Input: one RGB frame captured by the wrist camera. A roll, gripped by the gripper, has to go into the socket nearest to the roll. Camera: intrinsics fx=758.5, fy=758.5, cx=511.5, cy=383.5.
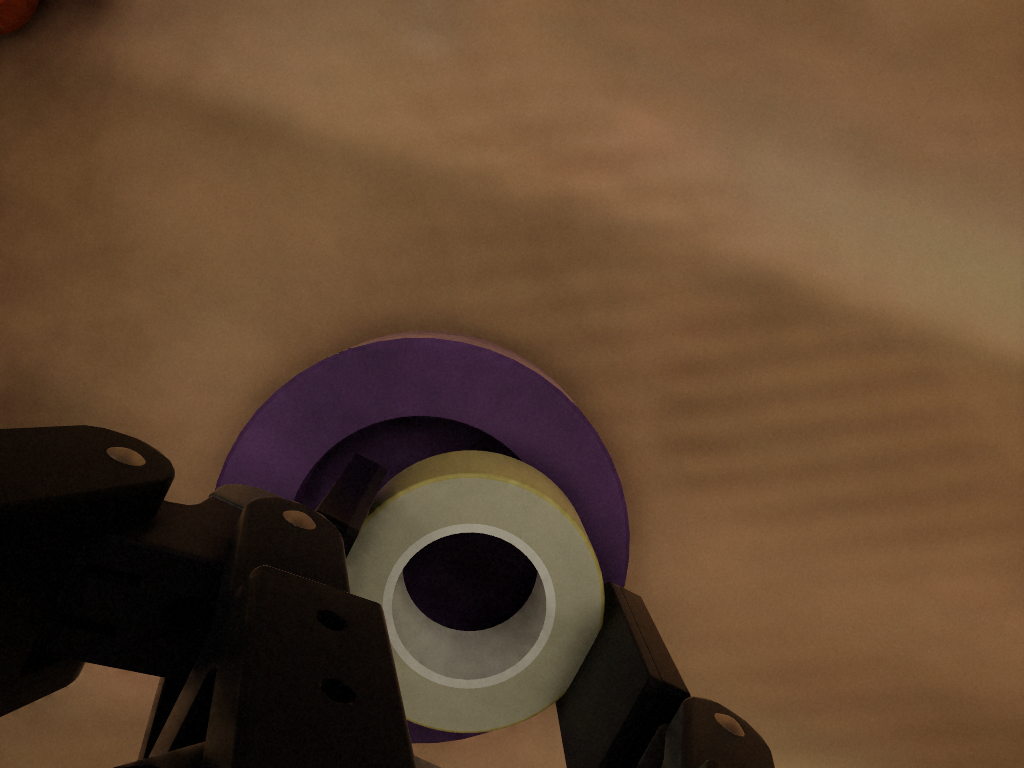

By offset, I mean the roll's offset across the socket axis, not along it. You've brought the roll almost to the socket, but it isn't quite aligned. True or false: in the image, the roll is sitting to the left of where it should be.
False
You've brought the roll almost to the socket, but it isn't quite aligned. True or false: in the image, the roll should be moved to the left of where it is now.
True
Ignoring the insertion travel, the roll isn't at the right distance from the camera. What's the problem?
It's too far from the camera.
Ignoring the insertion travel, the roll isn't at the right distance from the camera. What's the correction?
Bring it closer to the camera.
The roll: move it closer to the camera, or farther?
Closer
